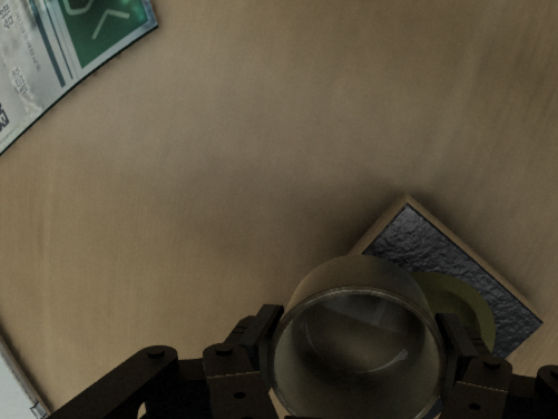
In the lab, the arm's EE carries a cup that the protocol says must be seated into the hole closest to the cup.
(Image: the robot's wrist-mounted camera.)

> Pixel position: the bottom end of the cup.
(358, 322)
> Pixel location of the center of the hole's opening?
(419, 343)
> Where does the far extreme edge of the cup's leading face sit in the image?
(365, 381)
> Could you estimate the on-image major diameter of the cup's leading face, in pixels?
140 px
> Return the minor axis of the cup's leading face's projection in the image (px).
127 px
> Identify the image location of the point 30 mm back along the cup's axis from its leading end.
(357, 358)
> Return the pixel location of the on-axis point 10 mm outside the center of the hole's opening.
(421, 355)
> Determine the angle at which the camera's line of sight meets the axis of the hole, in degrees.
35°
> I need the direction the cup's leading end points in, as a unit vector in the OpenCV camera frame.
[0.04, -0.26, 0.96]
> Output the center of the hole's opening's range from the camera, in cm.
20.0 cm
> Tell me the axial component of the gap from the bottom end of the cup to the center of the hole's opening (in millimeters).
20.2 mm
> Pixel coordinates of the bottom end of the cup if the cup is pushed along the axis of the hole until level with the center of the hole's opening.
(359, 297)
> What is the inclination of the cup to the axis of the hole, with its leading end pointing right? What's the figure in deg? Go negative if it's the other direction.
-1
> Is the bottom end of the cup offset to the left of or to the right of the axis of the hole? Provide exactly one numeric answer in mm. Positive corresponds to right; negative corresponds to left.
-24.8
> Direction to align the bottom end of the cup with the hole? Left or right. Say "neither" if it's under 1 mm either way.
right
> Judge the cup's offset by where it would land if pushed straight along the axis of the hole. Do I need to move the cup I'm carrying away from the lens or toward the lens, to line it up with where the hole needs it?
I need to move it away from the lens.
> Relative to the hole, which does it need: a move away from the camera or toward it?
away
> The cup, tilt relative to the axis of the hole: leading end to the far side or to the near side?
far side
